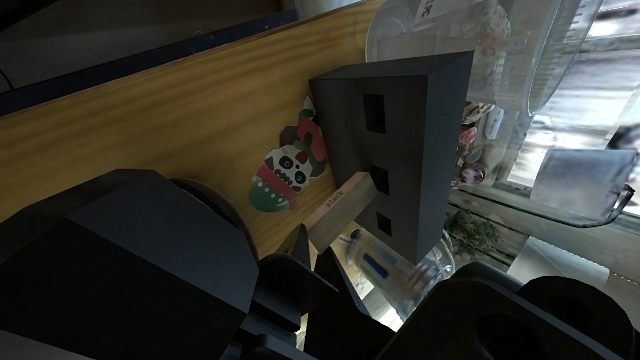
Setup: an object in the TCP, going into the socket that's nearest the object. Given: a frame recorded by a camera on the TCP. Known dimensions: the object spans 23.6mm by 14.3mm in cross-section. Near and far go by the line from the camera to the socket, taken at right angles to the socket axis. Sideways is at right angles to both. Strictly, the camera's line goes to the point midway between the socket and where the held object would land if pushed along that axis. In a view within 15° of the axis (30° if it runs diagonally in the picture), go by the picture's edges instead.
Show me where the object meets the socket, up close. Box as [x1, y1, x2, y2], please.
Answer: [300, 130, 420, 250]
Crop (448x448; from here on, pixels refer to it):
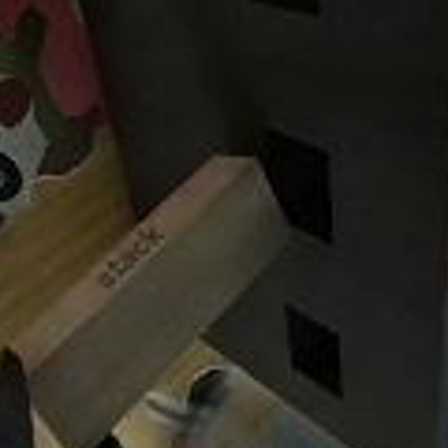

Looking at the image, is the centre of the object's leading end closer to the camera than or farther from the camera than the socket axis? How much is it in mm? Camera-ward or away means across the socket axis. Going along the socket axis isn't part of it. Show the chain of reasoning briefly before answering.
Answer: Leading end at [253, 195], socket at [298, 186]
Gap along the axis ≈ 6.9 mm
Pushed straight in, it lands at [273, 181]
Its miss has a component of 16.4 px farther from the camera
Scale that way ≈ 2.42 px/mm
Offset = 16.4 / 2.42 = 6.8 mm
=> 6.8 mm farther

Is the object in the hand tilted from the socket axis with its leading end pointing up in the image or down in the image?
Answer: up

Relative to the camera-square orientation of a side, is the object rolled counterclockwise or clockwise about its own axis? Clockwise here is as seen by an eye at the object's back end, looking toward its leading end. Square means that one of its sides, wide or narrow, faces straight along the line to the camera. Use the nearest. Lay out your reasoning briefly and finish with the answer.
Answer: Across its leading end, its midline runs from [234, 155] to [272, 233]
Square to the camera, that would run from [218, 161] to [290, 230]
So it's rolled about 35° clockwise
=> clockwise

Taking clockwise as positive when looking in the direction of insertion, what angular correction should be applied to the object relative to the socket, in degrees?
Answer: 17°

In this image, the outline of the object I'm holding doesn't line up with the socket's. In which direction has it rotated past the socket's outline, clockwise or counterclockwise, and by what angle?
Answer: Counterclockwise, 17°.

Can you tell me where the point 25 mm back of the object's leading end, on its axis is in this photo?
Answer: [187, 260]

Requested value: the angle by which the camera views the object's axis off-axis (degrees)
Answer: 57

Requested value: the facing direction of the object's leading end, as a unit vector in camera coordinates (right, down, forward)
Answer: [0.70, -0.59, 0.40]

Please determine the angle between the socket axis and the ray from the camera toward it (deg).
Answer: 55

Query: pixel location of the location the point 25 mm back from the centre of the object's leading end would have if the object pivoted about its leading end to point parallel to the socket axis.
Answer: [178, 250]
